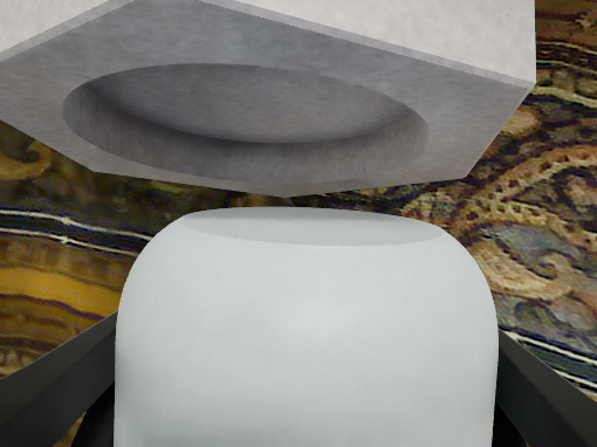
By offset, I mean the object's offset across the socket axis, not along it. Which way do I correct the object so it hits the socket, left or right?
left
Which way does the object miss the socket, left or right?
right
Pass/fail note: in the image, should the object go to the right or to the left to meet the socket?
To the left
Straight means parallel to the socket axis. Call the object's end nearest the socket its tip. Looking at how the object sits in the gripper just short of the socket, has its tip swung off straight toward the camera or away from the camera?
Its tip has swung 17° toward the camera.
